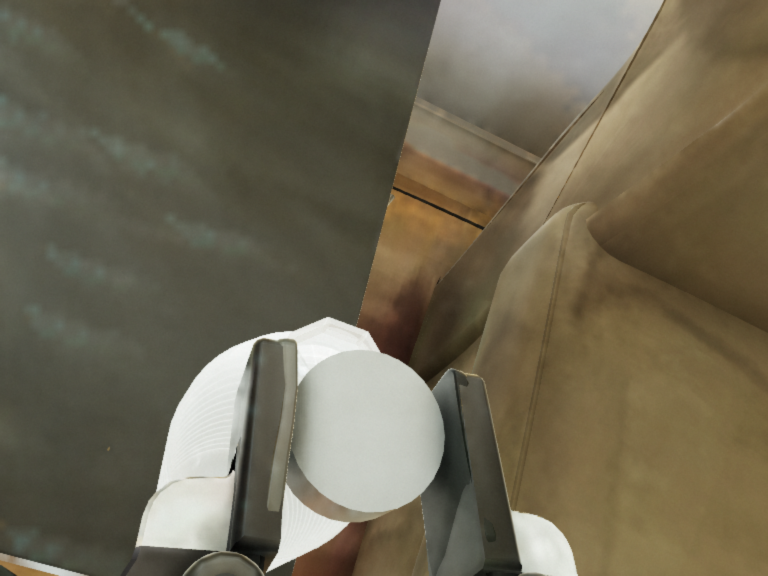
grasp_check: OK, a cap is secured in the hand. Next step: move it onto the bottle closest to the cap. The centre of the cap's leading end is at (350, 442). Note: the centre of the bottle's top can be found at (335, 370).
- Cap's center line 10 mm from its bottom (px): (366, 429)
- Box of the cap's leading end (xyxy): [275, 371, 419, 522]
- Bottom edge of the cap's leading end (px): (347, 522)
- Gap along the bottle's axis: 2.8 mm
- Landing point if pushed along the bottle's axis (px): (346, 446)

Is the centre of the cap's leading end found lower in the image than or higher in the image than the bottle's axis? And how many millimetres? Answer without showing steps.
Lower, 15.8 mm

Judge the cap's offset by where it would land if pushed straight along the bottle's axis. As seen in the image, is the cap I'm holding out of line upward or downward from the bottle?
downward

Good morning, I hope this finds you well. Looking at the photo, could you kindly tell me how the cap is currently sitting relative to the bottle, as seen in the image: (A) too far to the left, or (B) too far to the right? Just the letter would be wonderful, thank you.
B

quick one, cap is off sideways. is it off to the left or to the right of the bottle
to the right
